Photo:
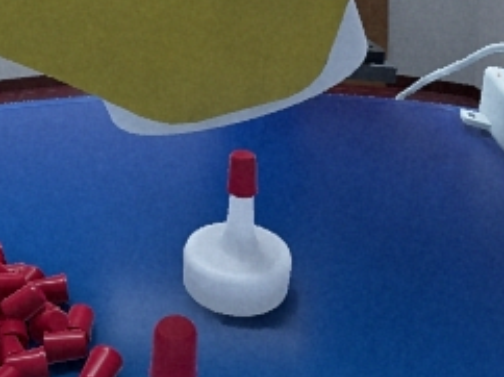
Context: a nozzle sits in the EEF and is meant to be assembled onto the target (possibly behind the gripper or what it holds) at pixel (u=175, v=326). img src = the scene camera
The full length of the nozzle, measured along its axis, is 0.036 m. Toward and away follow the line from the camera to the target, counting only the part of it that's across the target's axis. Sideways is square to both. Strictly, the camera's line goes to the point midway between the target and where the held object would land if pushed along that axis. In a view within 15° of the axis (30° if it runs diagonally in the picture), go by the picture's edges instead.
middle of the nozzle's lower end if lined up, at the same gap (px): (169, 72)

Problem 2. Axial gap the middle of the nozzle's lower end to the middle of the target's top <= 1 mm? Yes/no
no
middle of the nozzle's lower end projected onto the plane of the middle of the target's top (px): (225, 329)
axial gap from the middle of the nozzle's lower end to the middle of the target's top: 39.1 mm
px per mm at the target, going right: 6.3

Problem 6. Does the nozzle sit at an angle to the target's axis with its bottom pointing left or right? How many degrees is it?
right, 18 degrees

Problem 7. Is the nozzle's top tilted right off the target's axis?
no
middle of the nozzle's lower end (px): (236, 72)
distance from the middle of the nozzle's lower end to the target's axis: 8.0 mm
